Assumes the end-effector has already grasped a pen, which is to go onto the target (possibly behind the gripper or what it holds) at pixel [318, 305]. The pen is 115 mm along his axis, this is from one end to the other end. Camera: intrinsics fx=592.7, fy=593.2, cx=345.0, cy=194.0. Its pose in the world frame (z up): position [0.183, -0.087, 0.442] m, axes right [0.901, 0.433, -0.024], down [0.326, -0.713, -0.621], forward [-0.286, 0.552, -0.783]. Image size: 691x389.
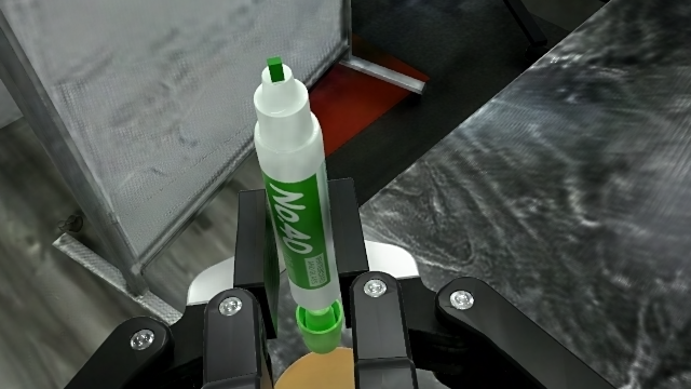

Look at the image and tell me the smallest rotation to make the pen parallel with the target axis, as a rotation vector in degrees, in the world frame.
[-5, -2, 0]
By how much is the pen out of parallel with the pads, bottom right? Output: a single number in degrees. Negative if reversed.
0
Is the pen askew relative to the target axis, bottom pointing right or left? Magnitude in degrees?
Right, 1°
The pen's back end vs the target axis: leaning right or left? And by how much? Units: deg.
Left, 1°
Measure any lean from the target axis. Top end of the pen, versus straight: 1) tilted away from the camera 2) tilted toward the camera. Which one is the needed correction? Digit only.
1
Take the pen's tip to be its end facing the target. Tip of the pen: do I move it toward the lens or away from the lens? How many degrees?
Toward the lens, 5°
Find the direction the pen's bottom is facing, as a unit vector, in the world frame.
[-0.03, 0.09, -1.00]
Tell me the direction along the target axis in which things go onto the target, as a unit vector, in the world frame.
[0.00, 0.00, -1.00]
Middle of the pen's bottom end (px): [315, 288]
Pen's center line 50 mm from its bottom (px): [303, 218]
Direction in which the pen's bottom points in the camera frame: [0.03, 0.54, 0.84]
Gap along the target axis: 15.1 mm
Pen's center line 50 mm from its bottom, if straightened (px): [305, 205]
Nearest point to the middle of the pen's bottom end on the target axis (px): [316, 286]
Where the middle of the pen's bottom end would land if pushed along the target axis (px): [318, 307]
